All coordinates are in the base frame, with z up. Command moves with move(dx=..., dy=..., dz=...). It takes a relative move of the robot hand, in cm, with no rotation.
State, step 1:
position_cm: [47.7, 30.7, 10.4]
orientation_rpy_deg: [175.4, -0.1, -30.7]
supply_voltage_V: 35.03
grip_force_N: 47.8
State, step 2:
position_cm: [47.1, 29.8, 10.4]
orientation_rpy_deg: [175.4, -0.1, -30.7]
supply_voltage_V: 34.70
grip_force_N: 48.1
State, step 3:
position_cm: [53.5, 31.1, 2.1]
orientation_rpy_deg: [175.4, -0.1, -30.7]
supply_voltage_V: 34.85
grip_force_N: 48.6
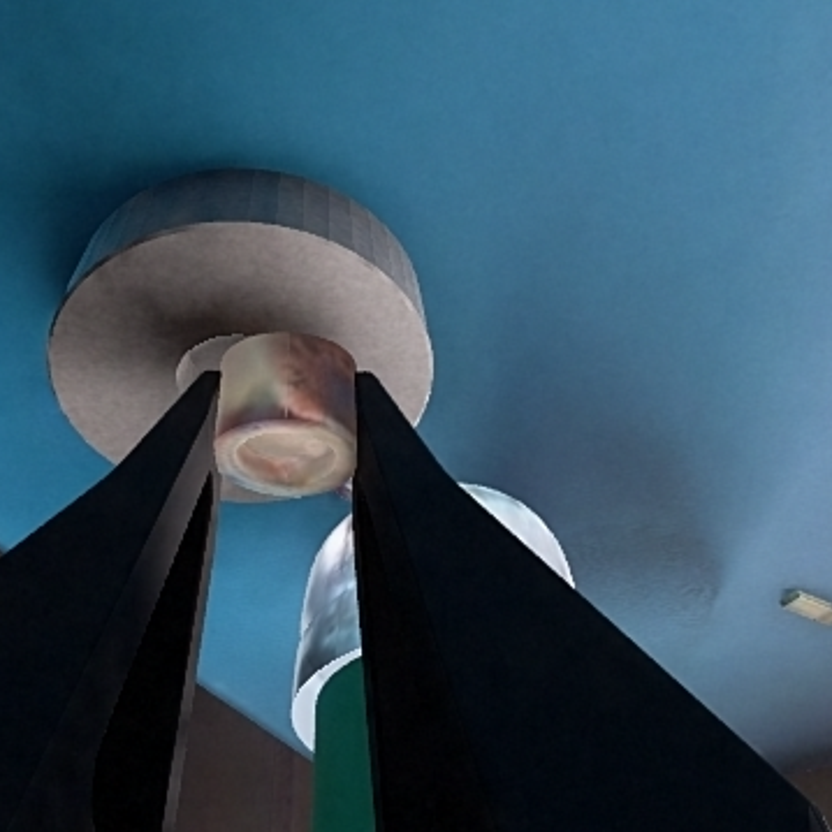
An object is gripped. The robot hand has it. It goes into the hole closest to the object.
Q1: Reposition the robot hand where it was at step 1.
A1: move(dx=-5.8, dy=-0.4, dz=8.3)

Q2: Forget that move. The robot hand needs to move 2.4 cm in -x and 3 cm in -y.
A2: move(dx=-2.4, dy=-3.0, dz=0.0)

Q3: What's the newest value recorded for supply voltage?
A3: 34.85 V

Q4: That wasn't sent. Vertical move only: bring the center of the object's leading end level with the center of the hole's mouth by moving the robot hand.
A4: move(dx=0.0, dy=0.0, dz=-0.6)
